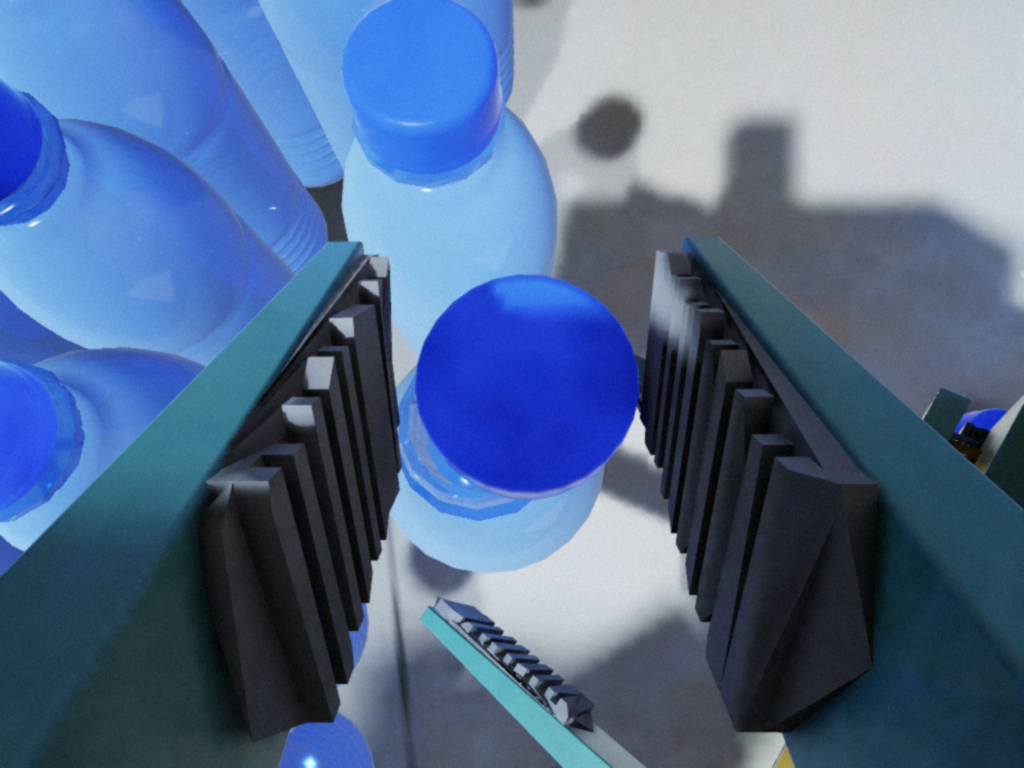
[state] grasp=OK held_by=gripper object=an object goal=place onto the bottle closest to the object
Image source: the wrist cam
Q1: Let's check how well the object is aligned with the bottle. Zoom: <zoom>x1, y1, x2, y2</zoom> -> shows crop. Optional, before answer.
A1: <zoom>260, 150, 710, 600</zoom>
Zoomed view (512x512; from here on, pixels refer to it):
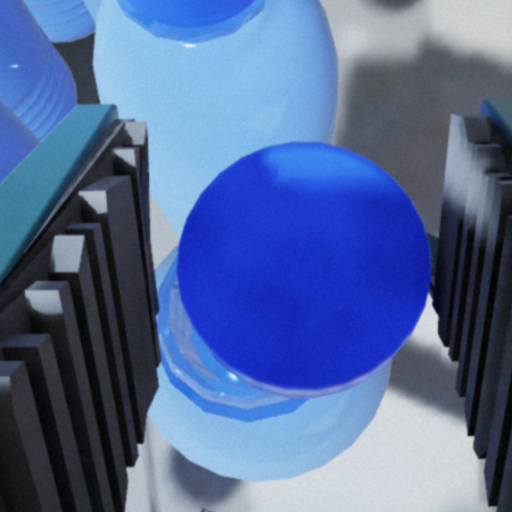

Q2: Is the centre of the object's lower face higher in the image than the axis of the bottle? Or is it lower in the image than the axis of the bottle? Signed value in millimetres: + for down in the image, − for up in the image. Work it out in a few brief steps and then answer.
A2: Bottom at x=302, y=281, bottle at x=243, y=308
Gap along the axis ≈ 9.6 mm
Pushed straight on, it lands at x=302, y=293
Its miss has a component of 14.5 px up in the image
Scale that way ≈ 7.1 px/mm
Offset = 14.5 / 7.1 = 2.0 mm
Answer: -2.0

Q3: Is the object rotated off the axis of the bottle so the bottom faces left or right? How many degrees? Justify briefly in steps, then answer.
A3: Bottom at x=302, y=281
10 mm back along its center line: x=303, y=265
If it were straight, that would be at x=304, y=266
The difference has a component of 0.5 px left
At about 8.83 px/mm, that's 0.5 / 8.83 = 0.1 mm
Its back end leans asin(0.1 / 10) = 1° that way, so its bottom points right
Answer: right, 1°
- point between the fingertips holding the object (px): x=300, y=214
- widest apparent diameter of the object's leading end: 230 px
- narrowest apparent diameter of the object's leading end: 224 px
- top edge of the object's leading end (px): x=302, y=172
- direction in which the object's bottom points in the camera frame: [0.01, 0.21, 0.98]
